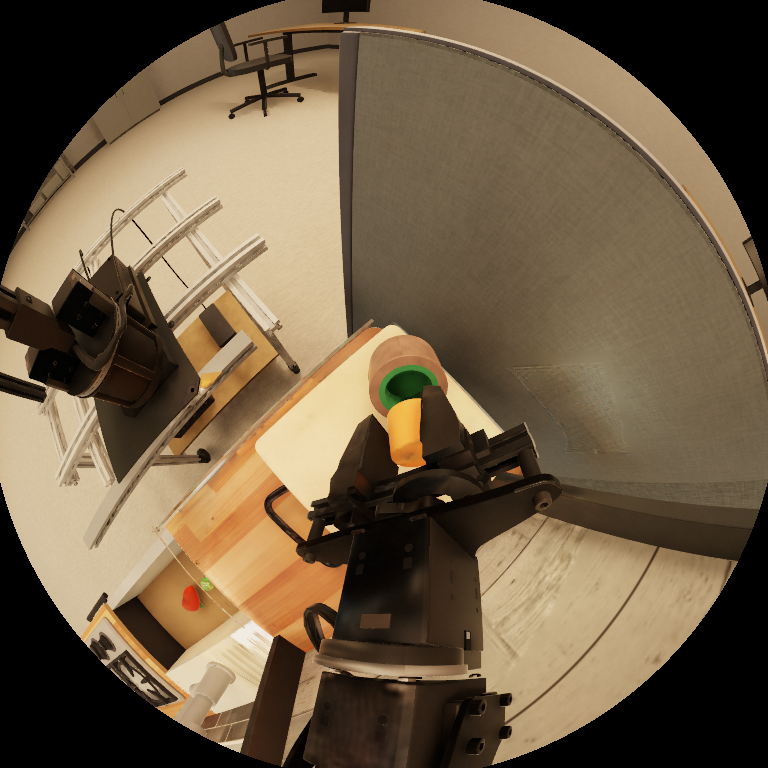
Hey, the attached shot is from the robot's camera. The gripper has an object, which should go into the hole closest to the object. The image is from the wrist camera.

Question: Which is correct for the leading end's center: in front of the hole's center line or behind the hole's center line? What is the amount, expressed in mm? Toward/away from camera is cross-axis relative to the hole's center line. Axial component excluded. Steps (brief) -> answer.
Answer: Leading end at [412, 414], hole at [409, 391]
Gap along the axis ≈ 18.2 mm
Pushed straight in, it lands at [408, 395]
Its miss has a component of 3.8 px away from the viewer
Scale that way ≈ 1.44 px/mm
Offset = 3.8 / 1.44 = 2.6 mm
Final answer: Behind, 2.6 mm
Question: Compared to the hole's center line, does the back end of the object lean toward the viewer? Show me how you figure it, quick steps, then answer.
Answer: If it were straight, the object would be seen about 38° from end-on
It's seen about 52° from end-on
Its back end leans 52 - 38 = 14° away from the viewer, so its leading end points toward the viewer
Final answer: No
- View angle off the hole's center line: 33°
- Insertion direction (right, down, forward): [-0.04, -0.51, 0.86]
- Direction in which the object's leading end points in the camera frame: [-0.08, -0.70, 0.71]
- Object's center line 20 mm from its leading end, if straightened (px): [417, 439]
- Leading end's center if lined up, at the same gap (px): [413, 410]
